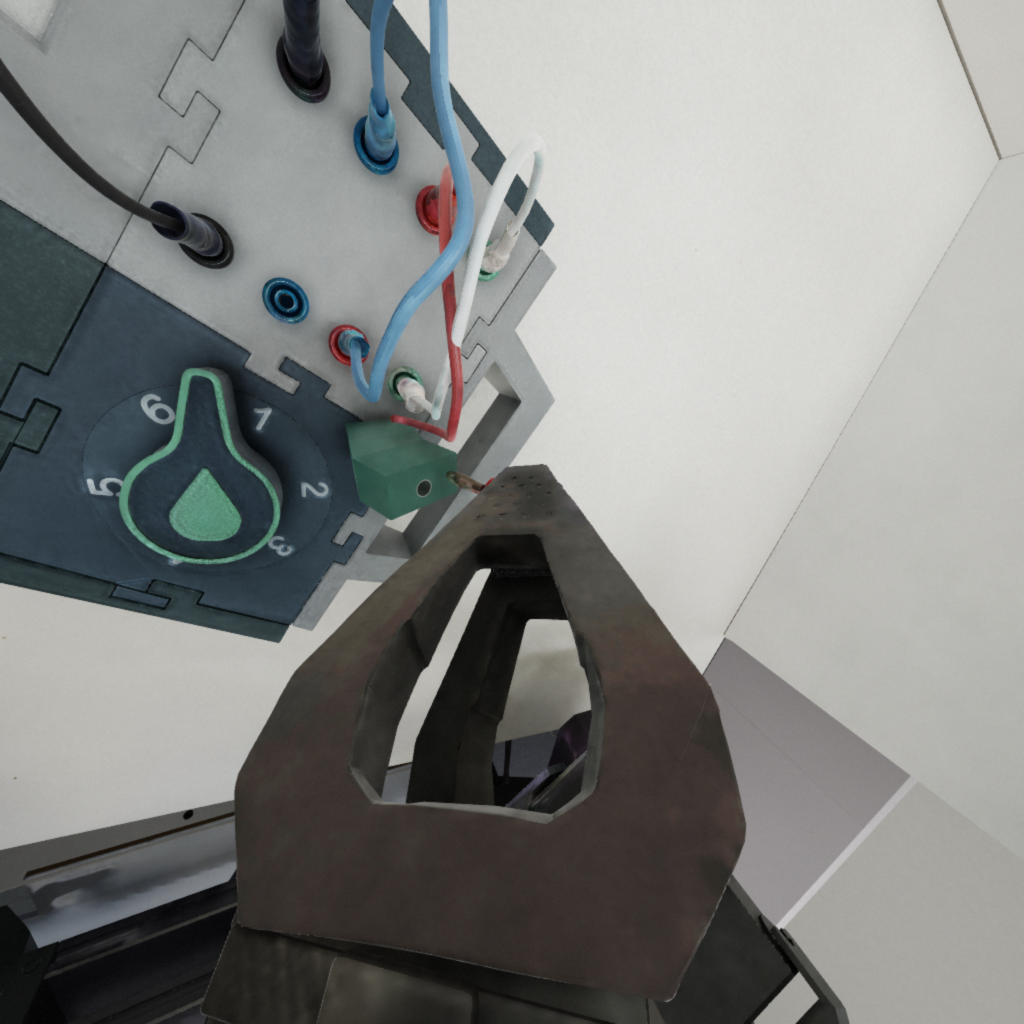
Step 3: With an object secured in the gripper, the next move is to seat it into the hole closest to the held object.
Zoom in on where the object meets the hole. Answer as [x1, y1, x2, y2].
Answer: [390, 410, 500, 520]
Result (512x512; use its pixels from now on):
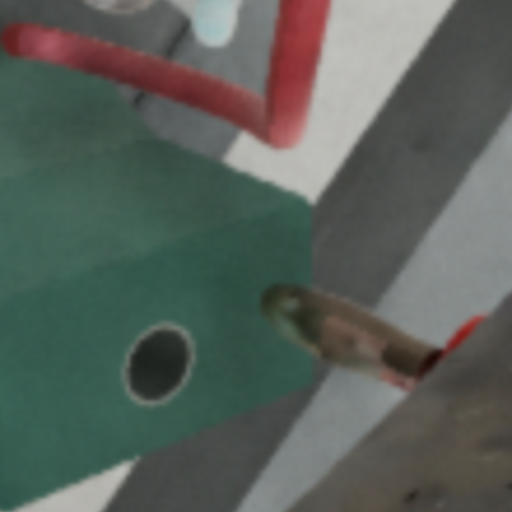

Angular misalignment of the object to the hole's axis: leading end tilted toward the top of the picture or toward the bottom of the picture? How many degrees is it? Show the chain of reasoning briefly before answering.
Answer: Leading end at (273, 301)
10 mm back along its center line: (378, 351)
If it were straight, that would be at (380, 350)
The difference has a component of 1.0 px toward the bottom of the picture
At about 15.91 px/mm, that's 1.0 / 15.91 = 0.1 mm
Its tail end leans asin(0.1 / 10) = 1° that way, so its leading end points toward the top of the picture
So: 1° up

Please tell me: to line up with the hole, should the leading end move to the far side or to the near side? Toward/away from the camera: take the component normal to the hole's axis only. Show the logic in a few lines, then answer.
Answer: Leading end at (273, 301), hole at (159, 364)
Gap along the axis ≈ 2.4 mm
Pushed straight in, it lands at (249, 290)
Its miss has a component of 48.1 px to the far side
Scale that way ≈ 11.04 px/mm
Offset = 48.1 / 11.04 = 4.4 mm
So: near side
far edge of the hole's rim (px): (185, 376)
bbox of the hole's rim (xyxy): [127, 328, 189, 401]
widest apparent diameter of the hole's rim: 79 px
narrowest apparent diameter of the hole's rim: 57 px
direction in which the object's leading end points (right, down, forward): [-0.76, -0.37, 0.54]
